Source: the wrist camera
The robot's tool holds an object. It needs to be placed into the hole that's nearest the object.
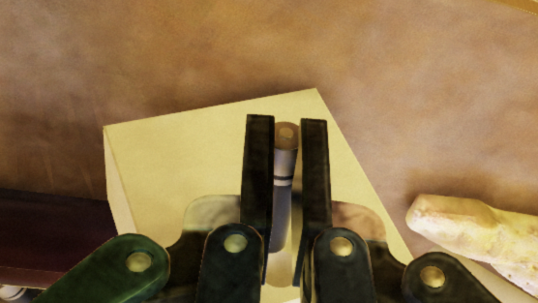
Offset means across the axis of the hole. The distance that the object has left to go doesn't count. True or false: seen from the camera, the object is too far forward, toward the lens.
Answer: False
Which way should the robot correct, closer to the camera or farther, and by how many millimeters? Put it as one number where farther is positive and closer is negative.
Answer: -3.7 mm
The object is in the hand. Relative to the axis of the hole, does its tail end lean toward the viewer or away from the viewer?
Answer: Away
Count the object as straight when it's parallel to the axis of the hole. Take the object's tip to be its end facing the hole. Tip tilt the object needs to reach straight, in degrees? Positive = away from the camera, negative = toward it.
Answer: +1.8°
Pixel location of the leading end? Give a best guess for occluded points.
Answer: (269, 240)
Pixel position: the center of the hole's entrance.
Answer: (279, 268)
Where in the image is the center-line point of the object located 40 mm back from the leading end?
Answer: (284, 144)
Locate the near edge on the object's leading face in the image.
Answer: (266, 254)
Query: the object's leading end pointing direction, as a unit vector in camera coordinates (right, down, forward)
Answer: [-0.15, 0.70, 0.70]
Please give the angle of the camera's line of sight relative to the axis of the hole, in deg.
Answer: 33.3 degrees
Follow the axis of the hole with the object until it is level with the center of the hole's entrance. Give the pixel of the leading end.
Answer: (266, 255)
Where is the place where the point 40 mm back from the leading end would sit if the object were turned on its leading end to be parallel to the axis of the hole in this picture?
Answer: (287, 148)
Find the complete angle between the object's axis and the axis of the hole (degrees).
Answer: 2.3 degrees
